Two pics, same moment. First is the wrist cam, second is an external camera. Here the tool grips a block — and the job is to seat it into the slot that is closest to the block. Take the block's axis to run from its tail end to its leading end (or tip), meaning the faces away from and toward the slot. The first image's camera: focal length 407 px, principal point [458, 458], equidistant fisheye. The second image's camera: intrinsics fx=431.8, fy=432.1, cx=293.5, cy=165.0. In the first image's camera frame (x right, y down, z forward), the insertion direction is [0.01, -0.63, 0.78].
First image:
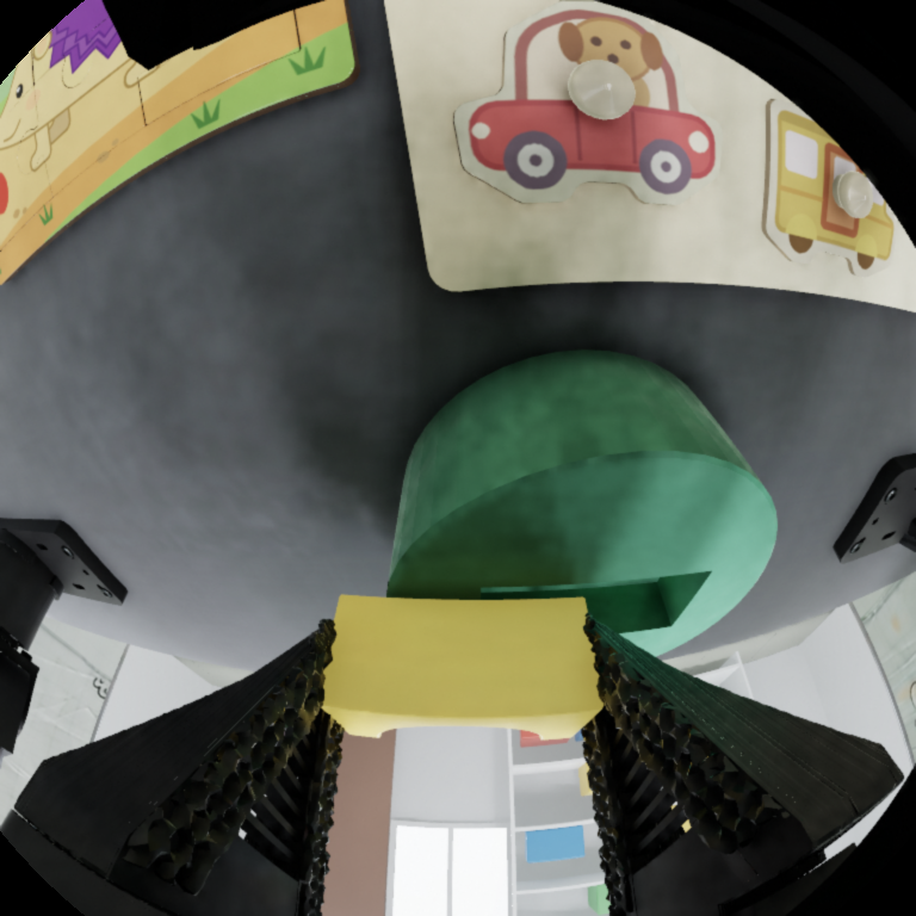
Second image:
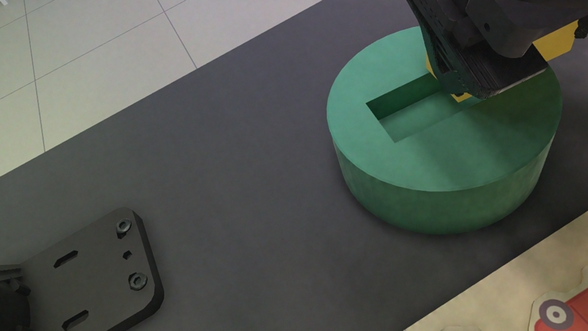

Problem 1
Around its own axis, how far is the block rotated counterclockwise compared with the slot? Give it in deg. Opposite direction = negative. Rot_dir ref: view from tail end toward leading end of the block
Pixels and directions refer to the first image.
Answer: -1
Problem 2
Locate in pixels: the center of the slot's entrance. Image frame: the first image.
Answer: [593, 612]
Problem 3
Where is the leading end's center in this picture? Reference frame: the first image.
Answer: [462, 625]
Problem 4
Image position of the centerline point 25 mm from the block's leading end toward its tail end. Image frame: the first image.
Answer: [460, 717]
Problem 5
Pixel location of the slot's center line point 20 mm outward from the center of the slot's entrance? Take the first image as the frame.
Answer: [607, 683]
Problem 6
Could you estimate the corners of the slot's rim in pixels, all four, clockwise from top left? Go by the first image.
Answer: [481, 587], [712, 570], [671, 626], [478, 642]
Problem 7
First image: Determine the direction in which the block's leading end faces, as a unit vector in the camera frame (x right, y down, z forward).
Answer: [0.02, -0.63, 0.78]
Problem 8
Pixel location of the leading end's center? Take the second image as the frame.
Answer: [495, 60]
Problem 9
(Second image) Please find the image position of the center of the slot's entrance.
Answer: [435, 95]
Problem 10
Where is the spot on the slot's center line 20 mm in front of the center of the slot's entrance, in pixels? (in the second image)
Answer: [435, 64]
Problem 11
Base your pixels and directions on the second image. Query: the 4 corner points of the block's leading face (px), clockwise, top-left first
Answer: [426, 68], [529, 21], [570, 51], [458, 103]
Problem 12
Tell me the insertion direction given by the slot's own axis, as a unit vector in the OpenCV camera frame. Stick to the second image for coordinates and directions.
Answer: [0.25, 0.56, 0.79]
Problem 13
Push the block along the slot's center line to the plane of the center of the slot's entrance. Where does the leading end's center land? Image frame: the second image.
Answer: [495, 61]
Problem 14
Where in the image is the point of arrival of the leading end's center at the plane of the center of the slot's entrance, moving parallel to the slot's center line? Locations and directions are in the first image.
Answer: [462, 623]
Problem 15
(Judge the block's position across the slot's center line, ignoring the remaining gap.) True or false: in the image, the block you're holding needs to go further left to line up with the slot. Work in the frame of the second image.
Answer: True
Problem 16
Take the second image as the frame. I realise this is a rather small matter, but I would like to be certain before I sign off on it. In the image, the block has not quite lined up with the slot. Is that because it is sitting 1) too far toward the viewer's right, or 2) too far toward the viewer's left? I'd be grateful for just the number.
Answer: 1
